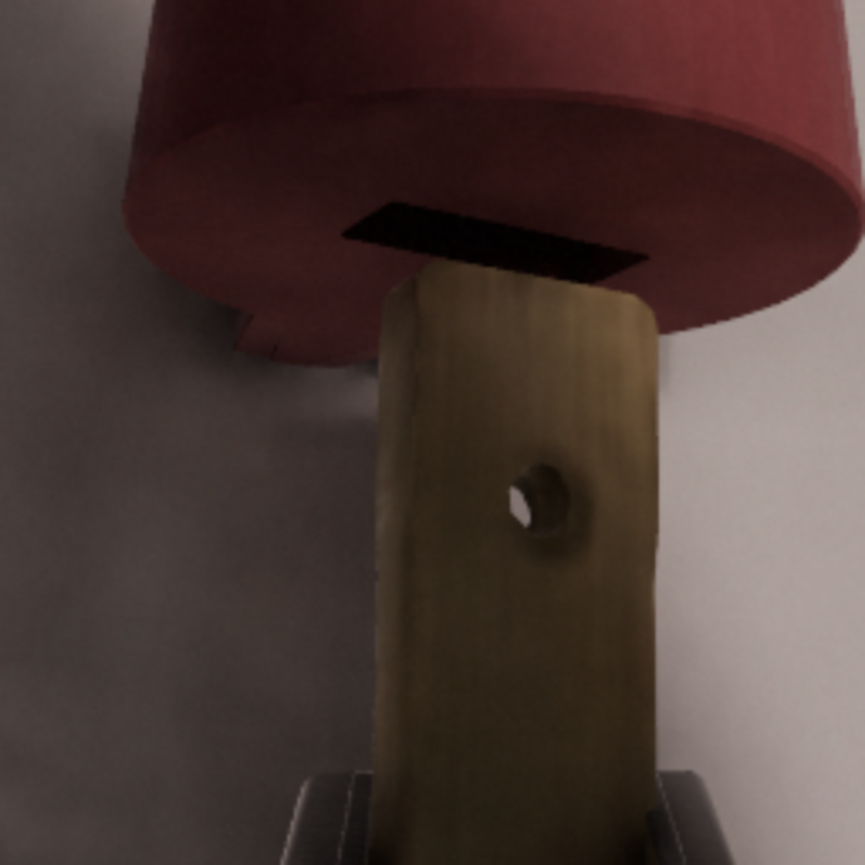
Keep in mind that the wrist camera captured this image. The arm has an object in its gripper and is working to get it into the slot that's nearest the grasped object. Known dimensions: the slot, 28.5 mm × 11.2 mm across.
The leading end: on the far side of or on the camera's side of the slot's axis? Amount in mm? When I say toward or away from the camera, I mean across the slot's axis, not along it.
2.8 mm to the camera's side
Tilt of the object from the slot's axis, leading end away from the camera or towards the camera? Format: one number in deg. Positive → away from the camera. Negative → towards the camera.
1
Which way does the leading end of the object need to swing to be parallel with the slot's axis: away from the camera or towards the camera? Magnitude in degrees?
1 degree towards
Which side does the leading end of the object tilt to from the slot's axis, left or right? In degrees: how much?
1 degree left
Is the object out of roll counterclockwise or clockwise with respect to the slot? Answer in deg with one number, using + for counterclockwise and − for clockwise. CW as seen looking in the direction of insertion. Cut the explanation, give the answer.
4
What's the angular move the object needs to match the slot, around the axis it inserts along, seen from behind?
4 degrees clockwise
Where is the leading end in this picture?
(521, 285)
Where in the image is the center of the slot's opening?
(497, 246)
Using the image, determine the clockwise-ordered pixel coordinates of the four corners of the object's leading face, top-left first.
(386, 278), (421, 252), (651, 291), (611, 314)
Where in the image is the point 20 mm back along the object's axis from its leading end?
(521, 516)
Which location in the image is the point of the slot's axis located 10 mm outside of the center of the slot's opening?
(495, 353)
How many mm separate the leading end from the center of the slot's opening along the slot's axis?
4.6 mm
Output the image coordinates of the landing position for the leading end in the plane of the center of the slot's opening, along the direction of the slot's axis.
(521, 236)
